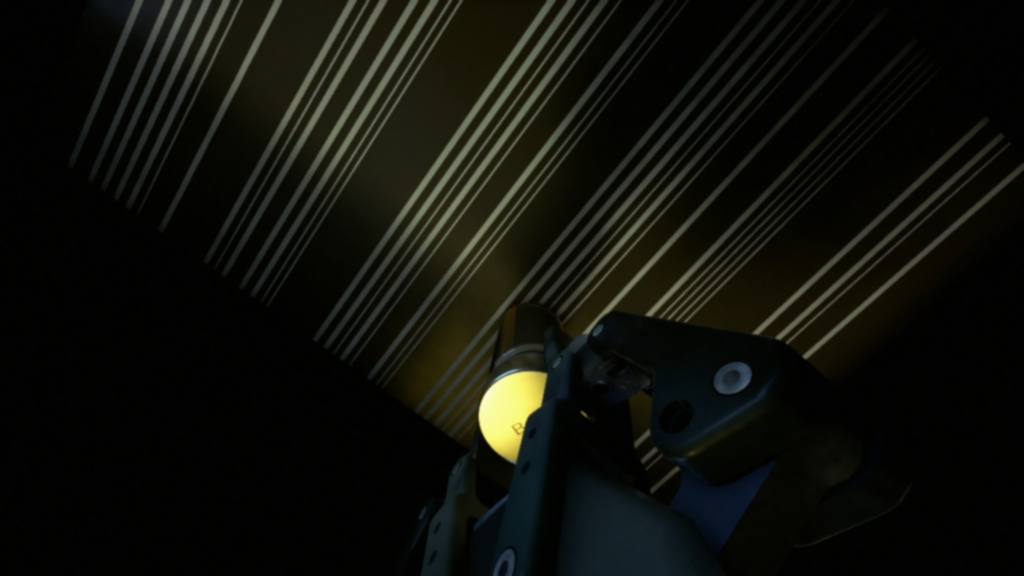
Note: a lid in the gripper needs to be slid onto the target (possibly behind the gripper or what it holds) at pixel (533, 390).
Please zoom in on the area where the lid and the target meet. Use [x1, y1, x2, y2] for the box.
[440, 300, 630, 490]
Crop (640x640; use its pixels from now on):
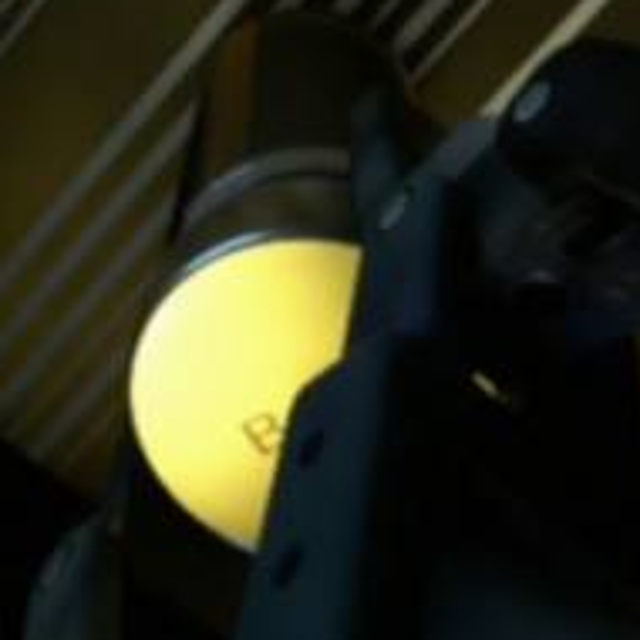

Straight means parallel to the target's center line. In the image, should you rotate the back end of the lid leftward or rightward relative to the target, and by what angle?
Rightward, 3°

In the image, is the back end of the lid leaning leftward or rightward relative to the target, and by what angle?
Leftward, 3°

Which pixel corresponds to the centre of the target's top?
(315, 304)

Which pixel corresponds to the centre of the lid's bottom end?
(313, 338)

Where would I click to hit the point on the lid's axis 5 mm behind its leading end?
(312, 361)

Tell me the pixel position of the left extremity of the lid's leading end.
(143, 338)

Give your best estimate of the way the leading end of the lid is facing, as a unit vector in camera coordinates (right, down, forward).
[0.09, -0.22, 0.97]

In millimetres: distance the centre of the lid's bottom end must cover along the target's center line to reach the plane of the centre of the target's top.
8.6 mm

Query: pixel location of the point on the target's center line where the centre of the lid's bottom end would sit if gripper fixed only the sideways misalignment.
(317, 340)

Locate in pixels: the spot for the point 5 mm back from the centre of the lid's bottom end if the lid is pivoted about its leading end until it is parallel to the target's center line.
(314, 361)

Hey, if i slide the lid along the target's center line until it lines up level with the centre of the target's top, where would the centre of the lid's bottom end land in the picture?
(311, 301)

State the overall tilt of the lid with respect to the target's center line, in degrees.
3
